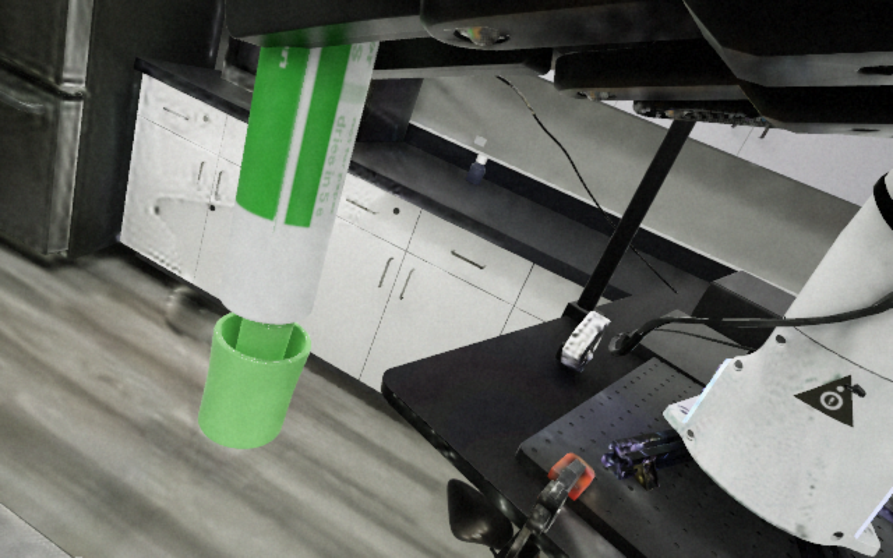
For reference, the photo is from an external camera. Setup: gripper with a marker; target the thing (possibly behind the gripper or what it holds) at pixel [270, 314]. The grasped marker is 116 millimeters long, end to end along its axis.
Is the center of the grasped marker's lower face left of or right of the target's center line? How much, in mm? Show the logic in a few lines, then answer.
Lower end at [266, 302], target at [270, 314]
Gap along the axis ≈ 3.3 mm
Pushed straight on, it lands at [263, 317]
Its miss has a component of 6.6 px left
Scale that way ≈ 5.43 px/mm
Offset = 6.6 / 5.43 = 1.2 mm
=> 1.2 mm left
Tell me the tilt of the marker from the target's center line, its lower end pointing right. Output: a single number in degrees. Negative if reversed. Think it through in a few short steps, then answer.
Lower end at [266, 302]
30 mm back along its center line: [299, 148]
If it were straight, that would be at [308, 152]
The difference has a component of 9.4 px left
At about 6.26 px/mm, that's 9.4 / 6.26 = 1.5 mm
Its tail end leans asin(1.5 / 30) = 3° that way, so its lower end points right
=> 3
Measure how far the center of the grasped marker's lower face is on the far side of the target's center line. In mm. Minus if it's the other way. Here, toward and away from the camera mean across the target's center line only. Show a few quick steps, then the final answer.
Lower end at [266, 302], target at [270, 314]
Gap along the axis ≈ 3.3 mm
Pushed straight on, it lands at [263, 317]
Its miss has a component of 4.5 px towards the camera
Scale that way ≈ 2.71 px/mm
Offset = 4.5 / 2.71 = 1.7 mm
=> -1.7
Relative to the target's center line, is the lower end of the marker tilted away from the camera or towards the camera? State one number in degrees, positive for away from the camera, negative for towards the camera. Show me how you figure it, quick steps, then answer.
If it were straight, the marker would be seen about 60° from end-on
It's seen about 62° from end-on
Its tail end leans 62 - 60 = 2° away from the camera, so its lower end points towards the camera
=> -2
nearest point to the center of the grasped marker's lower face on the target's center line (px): [274, 300]
